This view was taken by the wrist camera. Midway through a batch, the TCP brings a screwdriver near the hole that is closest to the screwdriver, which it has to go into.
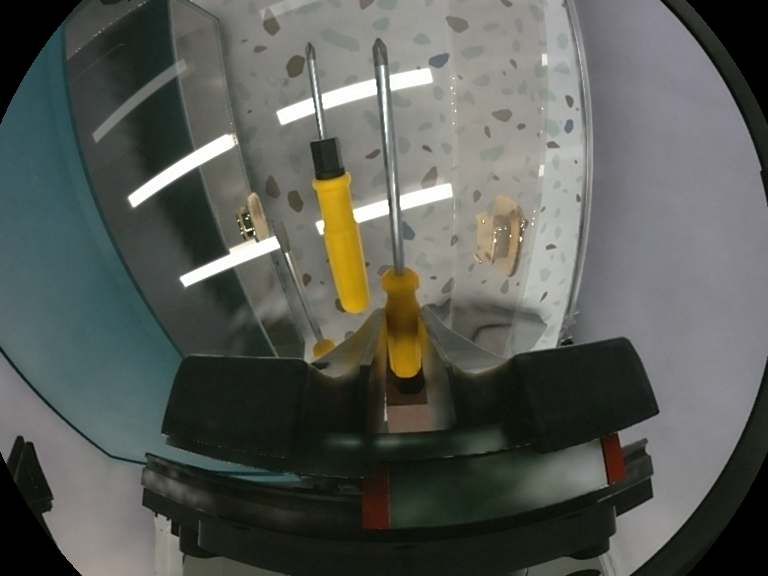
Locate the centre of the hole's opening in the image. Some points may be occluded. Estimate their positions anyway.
x=409, y=382
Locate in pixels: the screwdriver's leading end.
x=406, y=367
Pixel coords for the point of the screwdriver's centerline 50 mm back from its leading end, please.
x=401, y=304
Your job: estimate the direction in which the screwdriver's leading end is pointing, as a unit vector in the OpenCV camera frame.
[0.09, 0.80, 0.60]
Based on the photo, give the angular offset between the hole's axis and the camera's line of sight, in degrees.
34.6°
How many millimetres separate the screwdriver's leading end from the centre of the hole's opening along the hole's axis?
5 mm
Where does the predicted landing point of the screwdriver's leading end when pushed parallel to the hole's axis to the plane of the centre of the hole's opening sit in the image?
x=406, y=372
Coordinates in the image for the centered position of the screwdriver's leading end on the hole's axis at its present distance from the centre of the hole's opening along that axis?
x=409, y=377
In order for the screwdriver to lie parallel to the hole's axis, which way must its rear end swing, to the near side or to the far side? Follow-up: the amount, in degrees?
far side, 0.4°
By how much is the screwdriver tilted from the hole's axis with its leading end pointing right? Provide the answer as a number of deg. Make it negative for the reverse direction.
+1.2
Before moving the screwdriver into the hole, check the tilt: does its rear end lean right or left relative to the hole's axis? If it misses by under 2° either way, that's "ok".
ok
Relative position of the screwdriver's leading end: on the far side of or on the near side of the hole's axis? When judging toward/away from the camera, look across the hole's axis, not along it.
far side
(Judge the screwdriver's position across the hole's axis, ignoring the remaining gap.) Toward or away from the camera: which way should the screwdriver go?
Toward the camera
